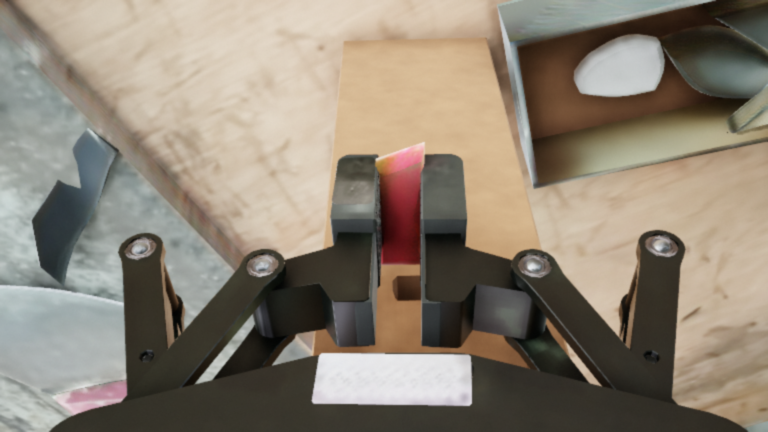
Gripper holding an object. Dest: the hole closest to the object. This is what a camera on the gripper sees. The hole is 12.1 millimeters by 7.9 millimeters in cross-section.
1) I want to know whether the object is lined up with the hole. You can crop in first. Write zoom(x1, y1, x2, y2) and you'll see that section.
zoom(240, 110, 550, 420)
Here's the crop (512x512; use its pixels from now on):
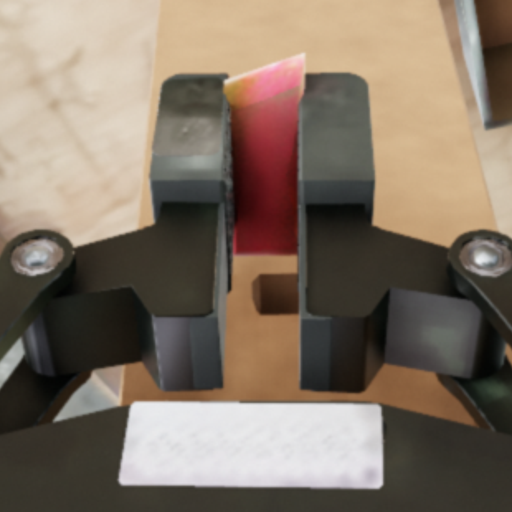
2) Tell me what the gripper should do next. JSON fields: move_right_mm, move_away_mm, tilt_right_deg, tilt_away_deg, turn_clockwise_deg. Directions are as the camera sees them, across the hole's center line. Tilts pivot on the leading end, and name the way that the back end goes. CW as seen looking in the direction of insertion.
{"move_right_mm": 3.9, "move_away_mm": 4.5, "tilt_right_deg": 0, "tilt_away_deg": -2, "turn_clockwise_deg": -2}
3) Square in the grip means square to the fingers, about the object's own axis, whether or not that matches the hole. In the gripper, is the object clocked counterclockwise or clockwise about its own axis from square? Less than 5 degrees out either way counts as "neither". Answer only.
neither
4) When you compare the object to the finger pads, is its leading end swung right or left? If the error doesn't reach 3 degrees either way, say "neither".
neither
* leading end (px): x=266, y=250
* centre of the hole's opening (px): x=297, y=293
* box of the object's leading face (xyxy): [231, 239, 301, 262]
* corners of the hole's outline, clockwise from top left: x=251, y=274, x=340, y=272, x=345, y=313, x=252, y=315
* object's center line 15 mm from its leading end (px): x=264, y=151
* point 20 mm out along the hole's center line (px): x=298, y=175
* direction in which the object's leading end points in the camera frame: [0.03, 0.81, 0.59]
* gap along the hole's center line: 0.012 m
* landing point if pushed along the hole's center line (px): x=267, y=317
